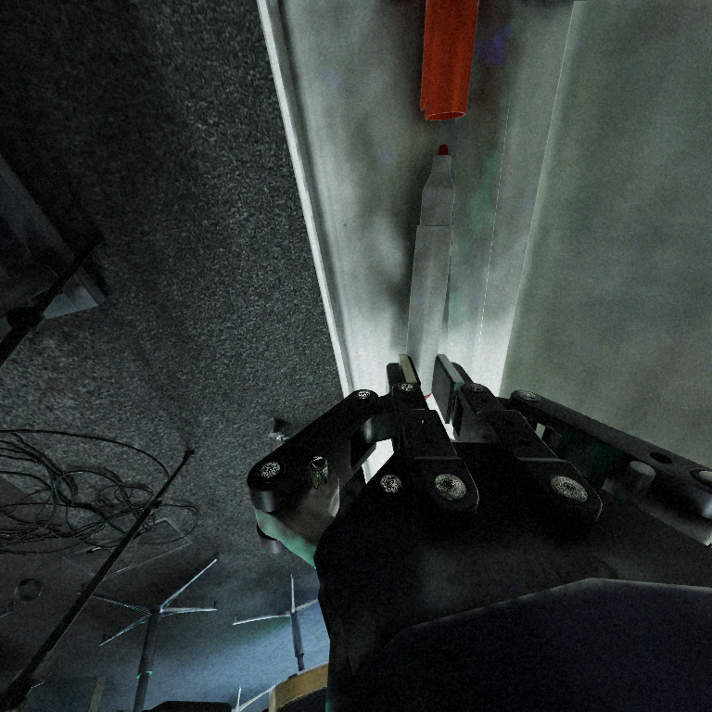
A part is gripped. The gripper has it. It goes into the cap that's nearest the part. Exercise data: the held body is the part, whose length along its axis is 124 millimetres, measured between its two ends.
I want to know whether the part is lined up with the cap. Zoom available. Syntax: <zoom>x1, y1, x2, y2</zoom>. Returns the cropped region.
<zoom>370, 80, 520, 230</zoom>
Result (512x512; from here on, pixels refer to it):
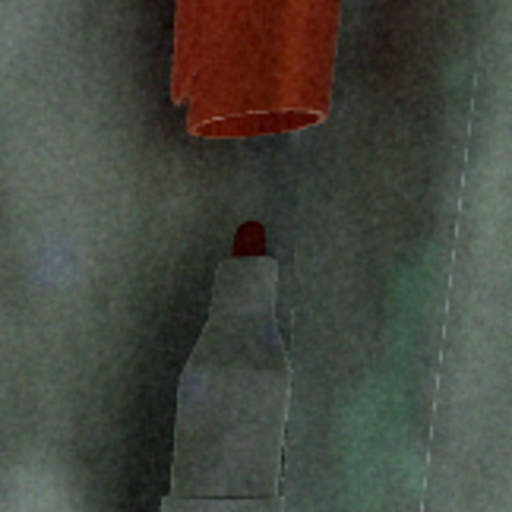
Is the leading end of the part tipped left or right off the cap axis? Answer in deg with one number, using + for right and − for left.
0.7
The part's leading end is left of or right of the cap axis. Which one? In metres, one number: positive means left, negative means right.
-0.0004
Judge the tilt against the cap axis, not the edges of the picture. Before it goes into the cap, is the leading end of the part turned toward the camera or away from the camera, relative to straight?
away
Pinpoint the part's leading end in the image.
(251, 221)
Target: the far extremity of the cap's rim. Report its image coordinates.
(256, 135)
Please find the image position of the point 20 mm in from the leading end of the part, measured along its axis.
(231, 411)
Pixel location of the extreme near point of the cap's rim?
(258, 112)
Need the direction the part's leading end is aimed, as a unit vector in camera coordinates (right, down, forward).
[-0.01, -0.90, -0.44]
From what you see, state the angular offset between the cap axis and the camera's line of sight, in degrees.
81.8
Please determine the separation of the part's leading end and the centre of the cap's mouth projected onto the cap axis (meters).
0.0093
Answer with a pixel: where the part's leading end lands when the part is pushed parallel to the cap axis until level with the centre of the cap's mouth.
(260, 120)
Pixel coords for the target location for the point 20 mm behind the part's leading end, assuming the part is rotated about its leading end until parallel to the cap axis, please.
(233, 411)
